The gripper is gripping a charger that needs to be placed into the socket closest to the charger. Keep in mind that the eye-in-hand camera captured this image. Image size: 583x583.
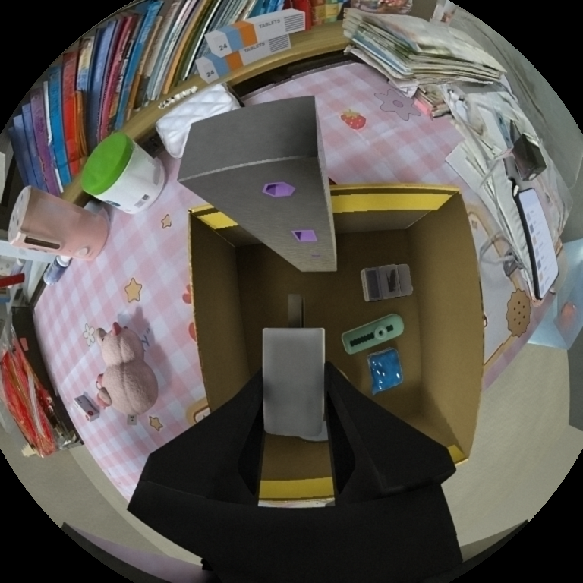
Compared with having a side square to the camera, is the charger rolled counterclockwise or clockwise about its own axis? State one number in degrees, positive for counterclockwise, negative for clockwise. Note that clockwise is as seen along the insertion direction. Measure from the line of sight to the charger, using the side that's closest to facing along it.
9

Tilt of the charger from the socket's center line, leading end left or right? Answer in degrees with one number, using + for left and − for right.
1

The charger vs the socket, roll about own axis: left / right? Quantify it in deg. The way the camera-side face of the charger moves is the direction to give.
right, 2°

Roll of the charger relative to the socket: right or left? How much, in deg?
right, 2°

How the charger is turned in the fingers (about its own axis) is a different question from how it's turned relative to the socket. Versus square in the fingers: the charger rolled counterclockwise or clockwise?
counterclockwise

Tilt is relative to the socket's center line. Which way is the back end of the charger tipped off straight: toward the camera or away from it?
The back end is tipped toward the camera.

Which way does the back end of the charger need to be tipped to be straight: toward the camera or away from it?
The back end needs to be tipped away from the camera.

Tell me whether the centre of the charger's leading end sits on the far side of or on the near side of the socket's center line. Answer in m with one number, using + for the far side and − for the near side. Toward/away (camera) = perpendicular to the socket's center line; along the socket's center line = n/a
0.003
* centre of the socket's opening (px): (305, 236)
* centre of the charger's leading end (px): (296, 295)
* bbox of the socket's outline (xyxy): [293, 231, 315, 240]
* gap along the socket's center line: 0.029 m
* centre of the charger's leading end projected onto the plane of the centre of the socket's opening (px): (297, 237)
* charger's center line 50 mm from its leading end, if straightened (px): (295, 392)
